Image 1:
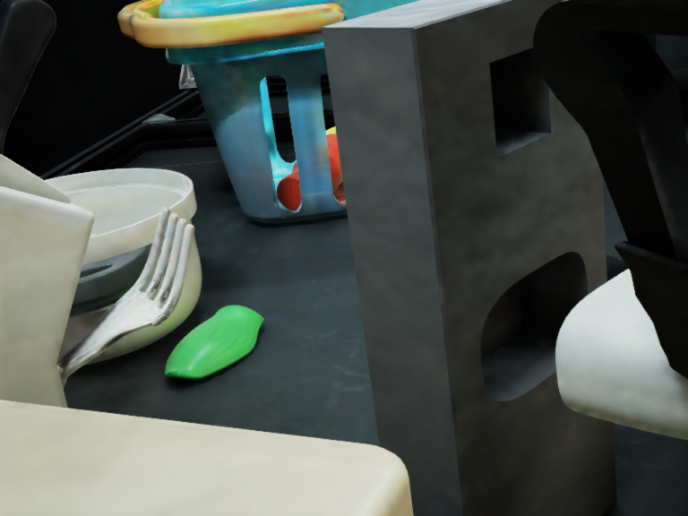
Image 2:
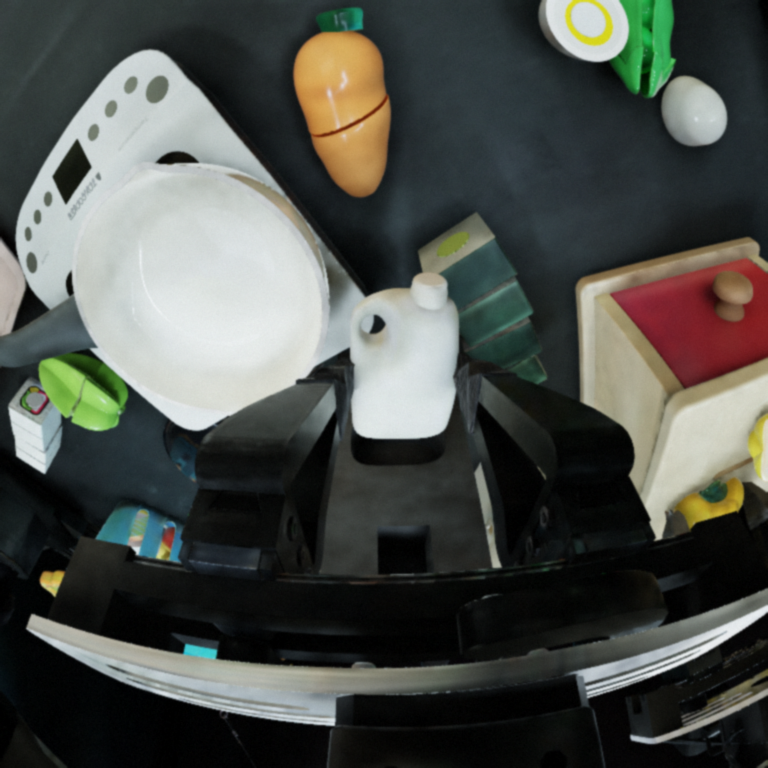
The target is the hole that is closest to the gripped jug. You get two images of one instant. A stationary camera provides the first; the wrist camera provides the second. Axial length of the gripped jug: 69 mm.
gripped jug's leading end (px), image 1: (605, 337)
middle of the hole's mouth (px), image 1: (538, 327)
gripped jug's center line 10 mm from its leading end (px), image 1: (643, 345)
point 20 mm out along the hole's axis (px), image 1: (609, 345)
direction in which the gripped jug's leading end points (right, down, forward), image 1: [-0.69, -0.13, 0.71]
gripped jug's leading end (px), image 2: (399, 415)
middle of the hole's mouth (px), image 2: (398, 440)
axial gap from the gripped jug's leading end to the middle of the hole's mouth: 18.7 mm
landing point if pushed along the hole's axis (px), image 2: (398, 443)
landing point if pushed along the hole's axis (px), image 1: (538, 320)
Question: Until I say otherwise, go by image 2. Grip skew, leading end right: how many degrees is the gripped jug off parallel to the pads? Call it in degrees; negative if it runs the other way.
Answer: -2
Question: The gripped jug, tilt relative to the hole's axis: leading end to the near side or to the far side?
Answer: far side
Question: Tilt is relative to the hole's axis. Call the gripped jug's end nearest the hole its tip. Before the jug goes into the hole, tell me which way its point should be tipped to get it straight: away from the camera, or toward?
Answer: Toward
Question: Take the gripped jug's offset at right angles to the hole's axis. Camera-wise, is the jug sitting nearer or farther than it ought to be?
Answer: nearer
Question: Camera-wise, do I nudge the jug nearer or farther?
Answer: farther
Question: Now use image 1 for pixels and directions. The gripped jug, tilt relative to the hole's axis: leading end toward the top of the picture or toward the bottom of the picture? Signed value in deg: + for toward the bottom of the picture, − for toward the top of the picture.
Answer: +2
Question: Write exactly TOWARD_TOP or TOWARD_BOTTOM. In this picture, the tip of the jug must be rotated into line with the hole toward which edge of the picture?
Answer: TOWARD_TOP
